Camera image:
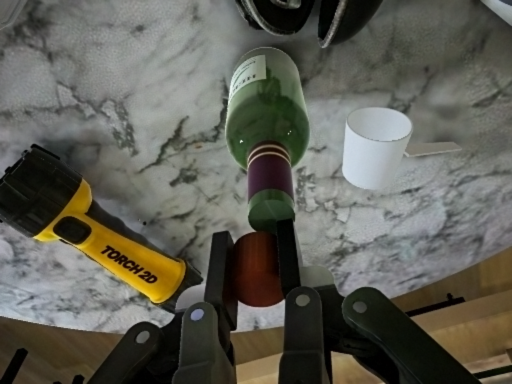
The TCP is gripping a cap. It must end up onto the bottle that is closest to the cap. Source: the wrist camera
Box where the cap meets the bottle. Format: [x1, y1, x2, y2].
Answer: [170, 170, 310, 310]
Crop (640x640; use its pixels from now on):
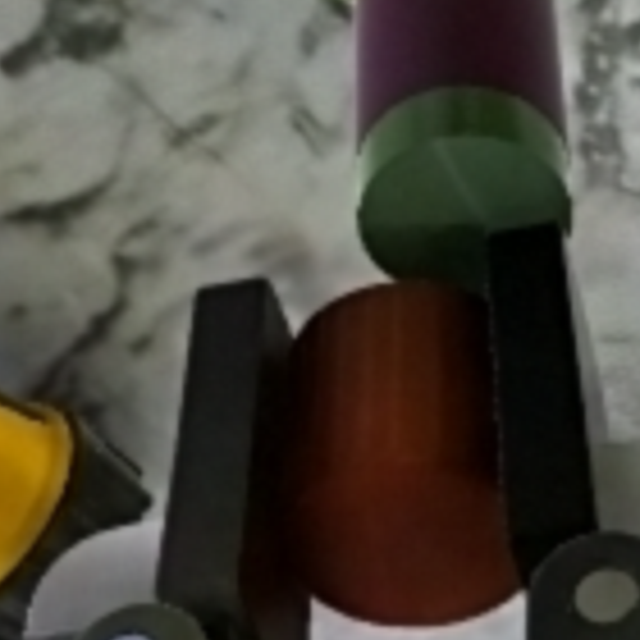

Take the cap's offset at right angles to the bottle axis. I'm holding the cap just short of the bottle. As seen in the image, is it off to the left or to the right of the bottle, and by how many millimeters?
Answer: To the left, 6 mm

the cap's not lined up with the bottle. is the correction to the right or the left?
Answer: to the right

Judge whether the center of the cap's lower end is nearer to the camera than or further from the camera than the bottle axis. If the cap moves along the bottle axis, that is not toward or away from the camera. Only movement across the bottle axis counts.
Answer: Further

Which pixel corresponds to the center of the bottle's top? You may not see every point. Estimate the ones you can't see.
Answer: (465, 221)

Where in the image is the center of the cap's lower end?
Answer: (411, 369)

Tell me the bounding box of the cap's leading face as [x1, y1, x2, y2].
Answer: [288, 278, 534, 452]

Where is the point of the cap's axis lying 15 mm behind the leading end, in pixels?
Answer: (412, 489)

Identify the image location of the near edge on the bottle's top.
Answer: (463, 134)

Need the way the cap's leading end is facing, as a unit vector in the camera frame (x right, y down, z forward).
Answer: [0.00, -0.61, 0.80]

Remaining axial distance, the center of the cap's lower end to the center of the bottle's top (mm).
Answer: 6 mm

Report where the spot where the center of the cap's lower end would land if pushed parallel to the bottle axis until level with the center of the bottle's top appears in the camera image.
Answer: (410, 325)

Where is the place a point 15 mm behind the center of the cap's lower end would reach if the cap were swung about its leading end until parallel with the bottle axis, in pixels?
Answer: (412, 488)
